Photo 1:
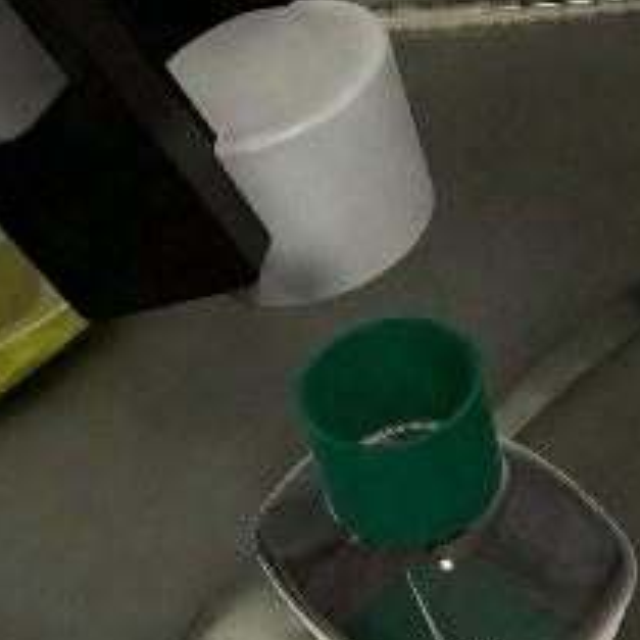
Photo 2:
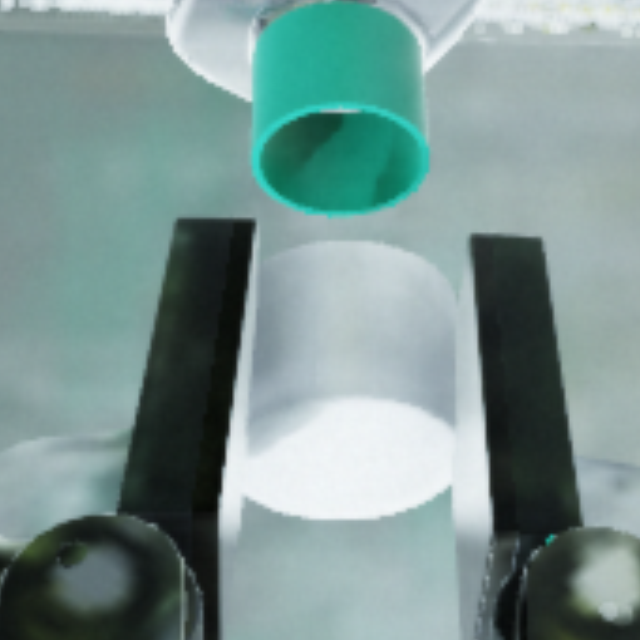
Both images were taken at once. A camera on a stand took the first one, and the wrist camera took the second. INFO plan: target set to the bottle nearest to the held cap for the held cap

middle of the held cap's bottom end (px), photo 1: (314, 225)
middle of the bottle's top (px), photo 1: (387, 381)
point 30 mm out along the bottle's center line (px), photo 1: (326, 154)
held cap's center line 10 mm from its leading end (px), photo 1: (284, 142)
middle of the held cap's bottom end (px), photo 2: (343, 311)
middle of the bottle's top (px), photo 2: (341, 162)
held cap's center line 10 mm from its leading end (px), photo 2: (345, 393)
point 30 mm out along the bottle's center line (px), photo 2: (349, 392)
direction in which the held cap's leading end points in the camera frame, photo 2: [-0.08, -0.78, 0.62]
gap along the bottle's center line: 22 mm
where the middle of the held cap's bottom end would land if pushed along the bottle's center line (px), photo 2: (337, 146)
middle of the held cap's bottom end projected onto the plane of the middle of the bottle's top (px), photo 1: (360, 383)
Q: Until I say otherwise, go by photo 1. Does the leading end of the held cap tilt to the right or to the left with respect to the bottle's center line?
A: right
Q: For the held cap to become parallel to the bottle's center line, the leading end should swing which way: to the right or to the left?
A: left
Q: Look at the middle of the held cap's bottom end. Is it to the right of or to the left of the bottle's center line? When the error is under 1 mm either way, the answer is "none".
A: left
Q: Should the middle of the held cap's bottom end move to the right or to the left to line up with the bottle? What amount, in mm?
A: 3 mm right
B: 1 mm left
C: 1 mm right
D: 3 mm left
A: A
